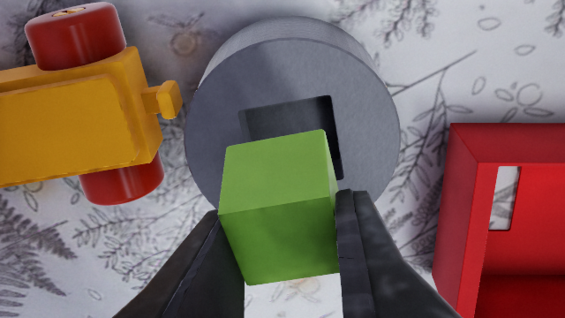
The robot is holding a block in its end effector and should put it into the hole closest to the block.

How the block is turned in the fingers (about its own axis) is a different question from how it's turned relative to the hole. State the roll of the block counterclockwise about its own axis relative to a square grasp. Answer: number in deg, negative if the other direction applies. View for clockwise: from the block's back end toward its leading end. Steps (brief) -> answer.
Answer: Across its leading end, its midline runs from (238, 182) to (333, 165)
Square in the fingers, that would run from (238, 181) to (333, 166)
So it's rolled about 1° counterclockwise
=> +1
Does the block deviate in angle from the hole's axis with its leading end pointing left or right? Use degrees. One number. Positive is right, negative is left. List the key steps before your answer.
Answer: Leading end at (285, 174)
20 mm back along its center line: (285, 229)
If it were straight, that would be at (285, 212)
The difference has a component of 0.4 px right
At about 4.35 px/mm, that's 0.4 / 4.35 = 0.1 mm
Its back end leans asin(0.1 / 20) = 0° that way
=> 0
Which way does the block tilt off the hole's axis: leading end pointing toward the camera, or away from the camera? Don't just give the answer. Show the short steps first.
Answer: Leading end at (285, 174)
20 mm back along its center line: (285, 229)
If it were straight, that would be at (285, 212)
The difference has a component of 18.5 px away from the camera
At about 3.78 px/mm, that's 18.5 / 3.78 = 4.9 mm
Its back end leans asin(4.9 / 20) = 14° that way, so its leading end points toward the camera
=> toward
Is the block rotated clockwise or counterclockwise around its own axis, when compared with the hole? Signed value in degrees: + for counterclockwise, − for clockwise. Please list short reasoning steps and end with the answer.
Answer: Across its leading end, its midline runs from (238, 182) to (333, 165)
Matched to the hole, that would run from (238, 180) to (333, 167)
So it's rolled about 2° counterclockwise
=> +2
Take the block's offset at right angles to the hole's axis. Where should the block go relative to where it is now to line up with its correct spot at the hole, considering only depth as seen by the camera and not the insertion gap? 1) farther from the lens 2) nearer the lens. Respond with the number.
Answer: 1
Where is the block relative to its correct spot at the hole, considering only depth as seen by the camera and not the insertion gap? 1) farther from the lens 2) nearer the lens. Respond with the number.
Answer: 2
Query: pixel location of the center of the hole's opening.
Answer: (292, 145)
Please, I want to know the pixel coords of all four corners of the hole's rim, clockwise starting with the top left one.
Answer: (236, 110), (330, 94), (344, 179), (256, 193)
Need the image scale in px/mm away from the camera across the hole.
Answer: 3.1
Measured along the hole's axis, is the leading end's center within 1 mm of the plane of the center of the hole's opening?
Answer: no
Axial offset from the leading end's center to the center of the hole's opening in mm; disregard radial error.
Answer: 23.5 mm
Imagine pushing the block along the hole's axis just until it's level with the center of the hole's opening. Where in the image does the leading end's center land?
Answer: (285, 139)
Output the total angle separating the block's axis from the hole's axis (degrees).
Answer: 14°
